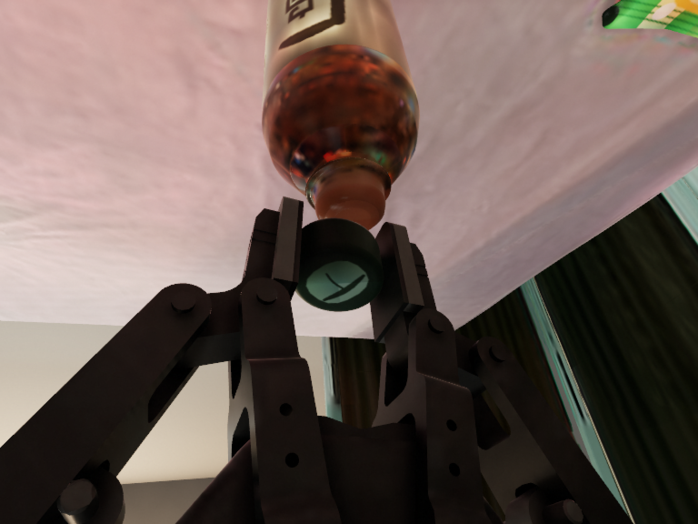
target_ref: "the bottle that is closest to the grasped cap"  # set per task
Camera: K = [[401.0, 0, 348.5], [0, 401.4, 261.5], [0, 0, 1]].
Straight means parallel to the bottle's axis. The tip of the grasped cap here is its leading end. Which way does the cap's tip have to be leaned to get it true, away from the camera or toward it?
Toward

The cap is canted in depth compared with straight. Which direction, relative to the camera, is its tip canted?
Away from the camera
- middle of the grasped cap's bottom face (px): [335, 250]
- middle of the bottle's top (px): [352, 220]
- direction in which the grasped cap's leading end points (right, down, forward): [-0.06, -0.68, 0.73]
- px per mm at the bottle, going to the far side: 1.7
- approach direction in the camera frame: [-0.10, -0.84, 0.54]
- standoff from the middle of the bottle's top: 12.2 mm
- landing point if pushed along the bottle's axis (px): [332, 222]
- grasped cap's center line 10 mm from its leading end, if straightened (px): [337, 275]
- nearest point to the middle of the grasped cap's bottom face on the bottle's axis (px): [356, 248]
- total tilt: 14.4°
